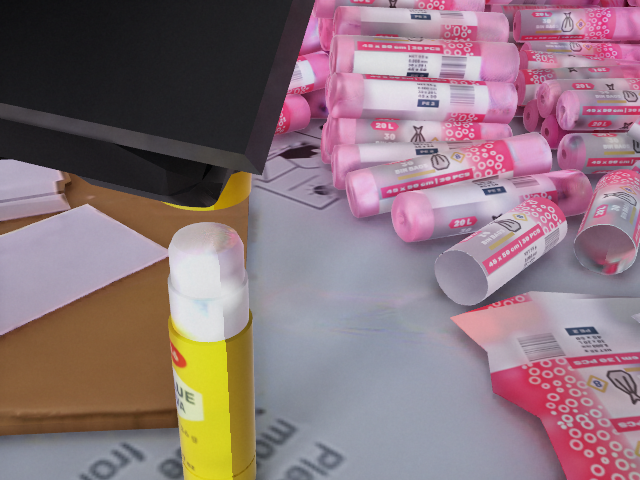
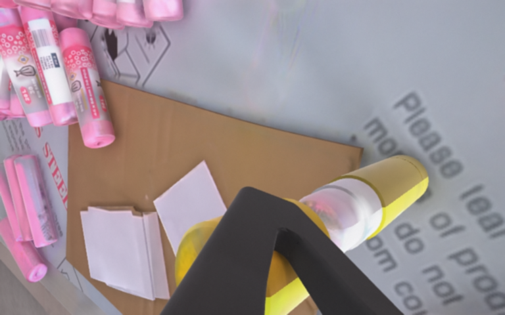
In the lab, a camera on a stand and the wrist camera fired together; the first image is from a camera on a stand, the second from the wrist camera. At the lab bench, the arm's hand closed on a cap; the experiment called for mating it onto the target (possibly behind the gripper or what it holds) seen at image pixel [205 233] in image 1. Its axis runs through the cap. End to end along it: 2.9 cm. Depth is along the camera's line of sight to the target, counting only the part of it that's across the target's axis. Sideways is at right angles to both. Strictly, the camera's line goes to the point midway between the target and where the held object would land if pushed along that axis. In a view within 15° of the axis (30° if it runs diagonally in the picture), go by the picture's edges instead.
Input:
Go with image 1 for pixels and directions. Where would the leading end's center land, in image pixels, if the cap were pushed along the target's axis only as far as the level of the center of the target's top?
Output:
x=204, y=233
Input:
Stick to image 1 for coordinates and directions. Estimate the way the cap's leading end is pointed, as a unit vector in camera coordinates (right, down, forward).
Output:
[-0.08, 0.85, 0.52]
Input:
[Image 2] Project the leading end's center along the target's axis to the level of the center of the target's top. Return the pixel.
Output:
x=313, y=230
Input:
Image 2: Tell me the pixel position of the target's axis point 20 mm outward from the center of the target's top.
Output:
x=275, y=252
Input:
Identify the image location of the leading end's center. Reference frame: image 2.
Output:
x=287, y=245
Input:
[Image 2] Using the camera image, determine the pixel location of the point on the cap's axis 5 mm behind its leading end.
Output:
x=278, y=250
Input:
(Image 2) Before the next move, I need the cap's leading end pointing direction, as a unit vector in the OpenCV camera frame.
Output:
[0.59, -0.07, 0.80]
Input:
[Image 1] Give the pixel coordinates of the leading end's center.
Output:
x=201, y=186
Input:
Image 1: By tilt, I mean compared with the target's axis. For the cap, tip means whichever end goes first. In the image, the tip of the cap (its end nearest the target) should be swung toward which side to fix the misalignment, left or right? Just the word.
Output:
right
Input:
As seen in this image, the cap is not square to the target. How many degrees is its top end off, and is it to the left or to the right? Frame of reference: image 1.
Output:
3 degrees, to the right
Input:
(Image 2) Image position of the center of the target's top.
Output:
x=313, y=230
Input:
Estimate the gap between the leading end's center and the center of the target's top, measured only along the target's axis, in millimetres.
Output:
14
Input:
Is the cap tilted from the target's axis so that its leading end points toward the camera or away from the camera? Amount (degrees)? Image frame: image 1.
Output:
2° away
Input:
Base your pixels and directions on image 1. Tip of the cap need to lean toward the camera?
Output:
Yes
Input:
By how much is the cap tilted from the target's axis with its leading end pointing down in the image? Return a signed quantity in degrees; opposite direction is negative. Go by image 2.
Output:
1
